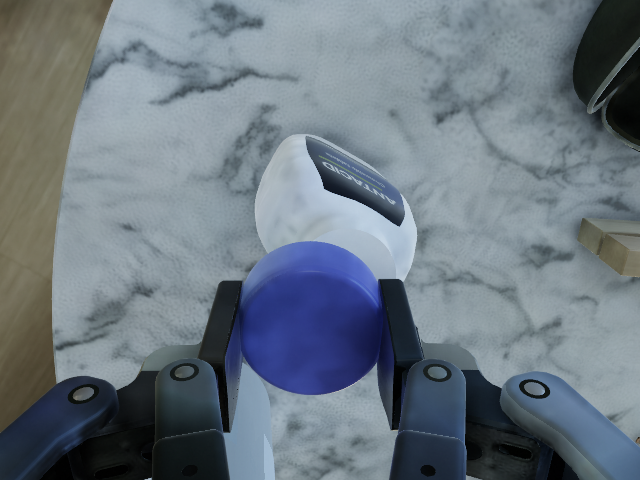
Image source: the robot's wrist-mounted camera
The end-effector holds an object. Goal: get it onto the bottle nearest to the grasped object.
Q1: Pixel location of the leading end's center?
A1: (311, 305)

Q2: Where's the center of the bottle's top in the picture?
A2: (346, 277)

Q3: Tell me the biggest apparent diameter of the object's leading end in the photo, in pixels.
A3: 141

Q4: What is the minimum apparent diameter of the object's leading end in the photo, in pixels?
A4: 124

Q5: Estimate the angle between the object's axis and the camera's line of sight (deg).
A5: 30

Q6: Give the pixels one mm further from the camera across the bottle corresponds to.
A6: 2.6

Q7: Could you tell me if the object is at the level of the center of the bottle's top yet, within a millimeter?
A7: no

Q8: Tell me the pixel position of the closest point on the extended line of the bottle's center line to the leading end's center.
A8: (356, 334)

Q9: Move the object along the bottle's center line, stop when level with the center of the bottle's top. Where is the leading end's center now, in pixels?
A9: (309, 253)

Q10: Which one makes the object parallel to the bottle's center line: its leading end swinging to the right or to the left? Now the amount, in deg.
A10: 2 deg left

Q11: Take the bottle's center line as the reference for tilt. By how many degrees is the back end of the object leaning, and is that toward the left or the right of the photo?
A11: 2°, toward the left.

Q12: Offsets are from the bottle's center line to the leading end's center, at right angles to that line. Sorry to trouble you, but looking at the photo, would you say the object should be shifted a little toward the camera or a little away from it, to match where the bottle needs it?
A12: away
